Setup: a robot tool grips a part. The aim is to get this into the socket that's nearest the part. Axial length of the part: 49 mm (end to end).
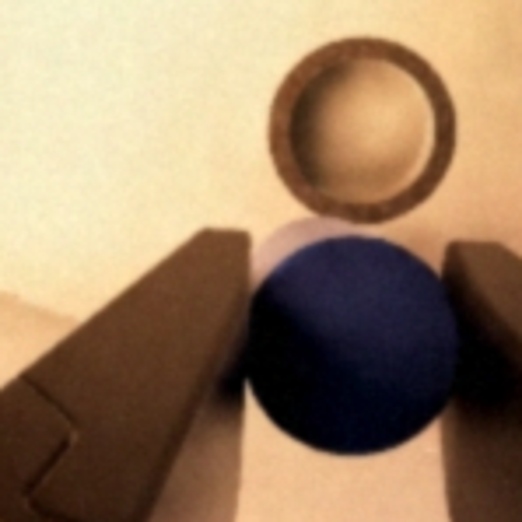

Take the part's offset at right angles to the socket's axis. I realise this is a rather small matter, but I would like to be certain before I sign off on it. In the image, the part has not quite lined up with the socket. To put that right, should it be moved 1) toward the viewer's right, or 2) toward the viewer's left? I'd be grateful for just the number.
1

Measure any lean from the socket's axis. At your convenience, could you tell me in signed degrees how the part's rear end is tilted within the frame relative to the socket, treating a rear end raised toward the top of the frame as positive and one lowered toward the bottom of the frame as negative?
+6°

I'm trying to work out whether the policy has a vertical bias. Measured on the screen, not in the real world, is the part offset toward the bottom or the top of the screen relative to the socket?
Bottom
